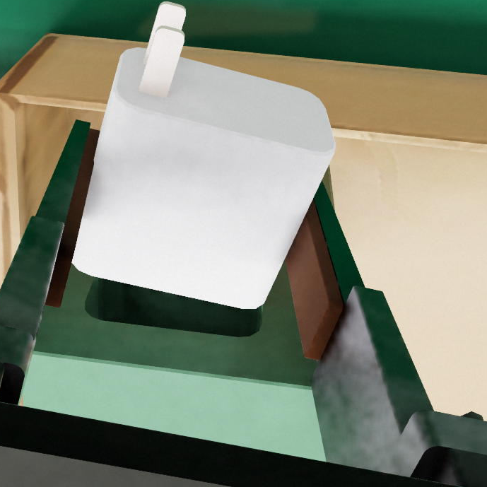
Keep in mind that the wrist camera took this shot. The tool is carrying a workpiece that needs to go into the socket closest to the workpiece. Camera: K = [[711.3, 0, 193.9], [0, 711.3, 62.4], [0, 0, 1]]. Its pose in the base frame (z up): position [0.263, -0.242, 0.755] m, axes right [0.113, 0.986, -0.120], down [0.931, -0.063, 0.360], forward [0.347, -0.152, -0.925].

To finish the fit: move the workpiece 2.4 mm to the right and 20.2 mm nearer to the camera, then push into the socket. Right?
No. That move goes the wrong way. Tilt the workpiece's back end 13° to the left and 7° further from the camera, pivoting on its leading end. Twist it 7° clockwise, as seen from its back end. Shift the workpiece 2.4 mm to the right and 20.2 mm further from the camera. Then slide it straight in.
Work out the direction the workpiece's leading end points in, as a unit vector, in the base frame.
[0.91, -0.40, -0.09]
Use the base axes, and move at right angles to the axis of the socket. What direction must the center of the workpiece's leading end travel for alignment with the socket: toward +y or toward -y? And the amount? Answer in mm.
0.0 mm
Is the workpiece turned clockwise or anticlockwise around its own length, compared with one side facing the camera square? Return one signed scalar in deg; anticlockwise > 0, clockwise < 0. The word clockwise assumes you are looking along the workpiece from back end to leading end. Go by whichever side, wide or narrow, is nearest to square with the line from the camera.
12
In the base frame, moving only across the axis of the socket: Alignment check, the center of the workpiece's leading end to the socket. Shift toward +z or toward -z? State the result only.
-z
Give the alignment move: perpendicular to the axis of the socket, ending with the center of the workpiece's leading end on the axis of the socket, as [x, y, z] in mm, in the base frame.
[0.0, 0.0, -20.3]
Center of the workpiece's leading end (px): (169, 253)
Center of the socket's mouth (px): (176, 294)
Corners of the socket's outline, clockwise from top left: (103, 254), (264, 273), (261, 340), (78, 317)
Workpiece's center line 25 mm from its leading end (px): (196, 179)
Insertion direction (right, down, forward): [-0.05, 0.93, 0.37]
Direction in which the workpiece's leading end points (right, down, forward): [-0.28, 0.84, 0.46]
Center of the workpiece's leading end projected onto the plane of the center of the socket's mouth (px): (165, 343)
